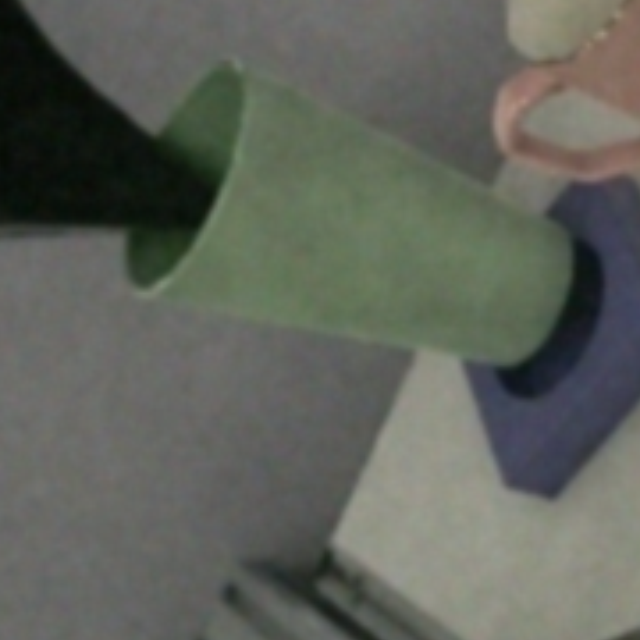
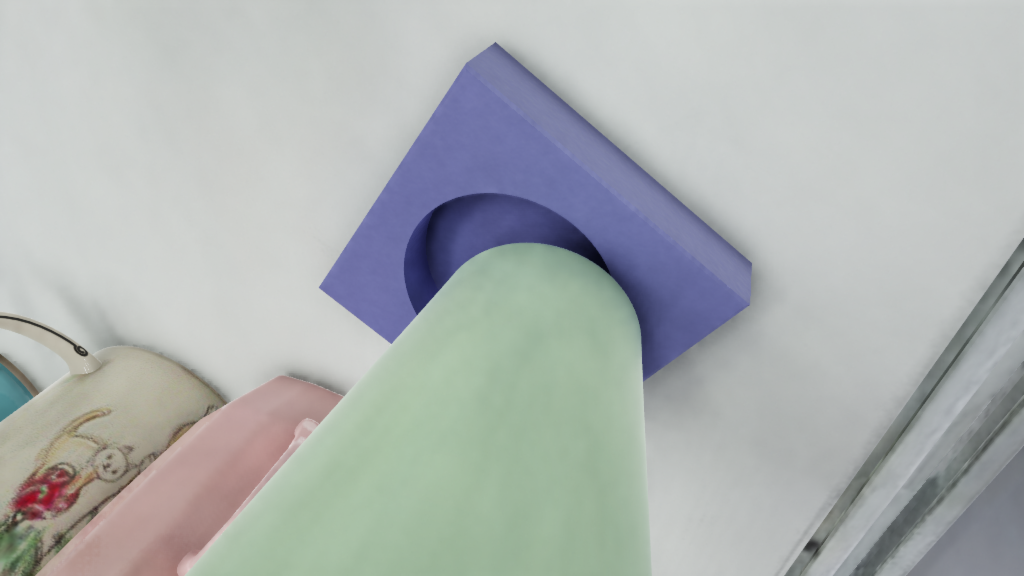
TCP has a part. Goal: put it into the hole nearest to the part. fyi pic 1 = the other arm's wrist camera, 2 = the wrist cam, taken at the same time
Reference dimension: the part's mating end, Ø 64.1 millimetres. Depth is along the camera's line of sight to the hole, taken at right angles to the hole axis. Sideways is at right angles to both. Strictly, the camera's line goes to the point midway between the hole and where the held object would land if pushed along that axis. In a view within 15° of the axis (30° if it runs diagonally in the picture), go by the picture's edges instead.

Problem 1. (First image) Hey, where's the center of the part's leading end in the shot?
x=530, y=295
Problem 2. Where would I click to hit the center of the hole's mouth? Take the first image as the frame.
x=547, y=317
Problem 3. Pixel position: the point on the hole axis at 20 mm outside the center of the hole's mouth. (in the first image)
x=502, y=301
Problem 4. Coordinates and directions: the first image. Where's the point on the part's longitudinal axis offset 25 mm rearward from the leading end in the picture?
x=472, y=274
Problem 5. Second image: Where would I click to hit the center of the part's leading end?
x=539, y=328
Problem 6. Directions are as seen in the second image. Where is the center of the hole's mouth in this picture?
x=505, y=295
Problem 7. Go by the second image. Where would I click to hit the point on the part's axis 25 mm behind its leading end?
x=519, y=381
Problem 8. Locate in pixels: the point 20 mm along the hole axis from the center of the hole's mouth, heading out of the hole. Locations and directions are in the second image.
x=483, y=334
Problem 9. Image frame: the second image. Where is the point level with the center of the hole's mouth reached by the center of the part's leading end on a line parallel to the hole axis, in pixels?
x=542, y=322
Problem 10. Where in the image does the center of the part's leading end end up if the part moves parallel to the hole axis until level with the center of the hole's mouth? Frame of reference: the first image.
x=537, y=297
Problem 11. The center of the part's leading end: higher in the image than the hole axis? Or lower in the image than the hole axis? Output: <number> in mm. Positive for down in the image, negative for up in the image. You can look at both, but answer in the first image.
-6.2
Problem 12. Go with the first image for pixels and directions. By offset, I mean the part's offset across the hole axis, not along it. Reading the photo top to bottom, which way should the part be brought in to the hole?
Toward the bottom
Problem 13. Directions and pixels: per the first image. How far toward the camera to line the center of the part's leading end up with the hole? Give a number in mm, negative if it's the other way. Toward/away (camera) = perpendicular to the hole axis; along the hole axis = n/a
12.4
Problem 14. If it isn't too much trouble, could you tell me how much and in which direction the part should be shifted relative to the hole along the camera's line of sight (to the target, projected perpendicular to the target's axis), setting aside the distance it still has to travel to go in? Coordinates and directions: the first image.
12.4 mm toward the camera
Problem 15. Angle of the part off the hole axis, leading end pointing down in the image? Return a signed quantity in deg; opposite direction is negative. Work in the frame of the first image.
-1
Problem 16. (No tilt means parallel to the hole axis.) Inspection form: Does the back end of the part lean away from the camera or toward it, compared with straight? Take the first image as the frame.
The back end leans 4° away from the camera.
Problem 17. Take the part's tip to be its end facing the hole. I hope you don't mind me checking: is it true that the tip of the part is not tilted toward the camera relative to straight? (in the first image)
No
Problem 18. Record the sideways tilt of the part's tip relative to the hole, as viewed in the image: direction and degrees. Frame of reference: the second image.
Left, 3°
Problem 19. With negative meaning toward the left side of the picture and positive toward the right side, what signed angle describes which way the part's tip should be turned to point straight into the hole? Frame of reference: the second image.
+3°
